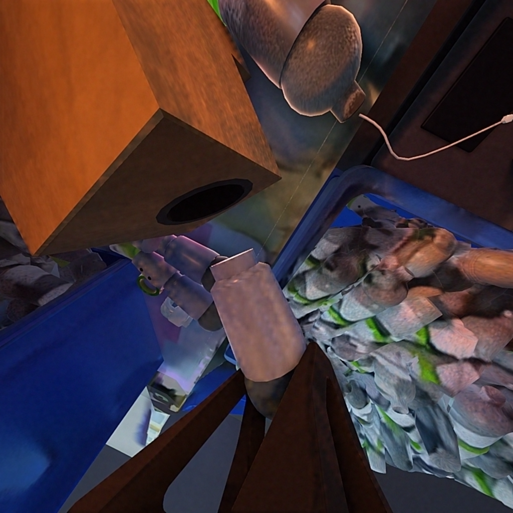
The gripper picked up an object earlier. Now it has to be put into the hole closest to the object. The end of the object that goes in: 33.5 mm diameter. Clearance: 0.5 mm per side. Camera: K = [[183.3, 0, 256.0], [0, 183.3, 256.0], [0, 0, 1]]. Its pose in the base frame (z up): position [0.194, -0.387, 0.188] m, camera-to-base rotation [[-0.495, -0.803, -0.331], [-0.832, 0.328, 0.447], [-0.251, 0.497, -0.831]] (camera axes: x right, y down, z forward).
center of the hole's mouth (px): (207, 205)
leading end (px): (231, 257)
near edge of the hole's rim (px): (201, 191)
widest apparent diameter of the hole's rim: 82 px
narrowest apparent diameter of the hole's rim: 25 px
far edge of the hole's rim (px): (211, 213)
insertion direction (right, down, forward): [-0.40, -0.92, -0.07]
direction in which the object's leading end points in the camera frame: [-0.39, -0.92, -0.07]
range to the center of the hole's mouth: 8.4 cm
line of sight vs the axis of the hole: 74 deg
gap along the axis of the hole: 25 mm
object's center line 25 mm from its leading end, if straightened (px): (252, 305)
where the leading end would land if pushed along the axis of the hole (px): (209, 208)
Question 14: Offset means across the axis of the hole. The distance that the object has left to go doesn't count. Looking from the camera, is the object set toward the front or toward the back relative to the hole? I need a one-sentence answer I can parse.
It is set toward the back.
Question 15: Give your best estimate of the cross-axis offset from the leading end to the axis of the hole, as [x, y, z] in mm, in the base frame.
[1.7, -3.5, 5.3]
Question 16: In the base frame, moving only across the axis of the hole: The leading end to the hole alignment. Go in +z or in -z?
+z
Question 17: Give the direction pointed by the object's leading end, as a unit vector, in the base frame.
[0.95, -0.01, -0.30]
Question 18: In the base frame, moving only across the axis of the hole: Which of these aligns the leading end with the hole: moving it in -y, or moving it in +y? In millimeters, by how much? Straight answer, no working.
4 mm -y
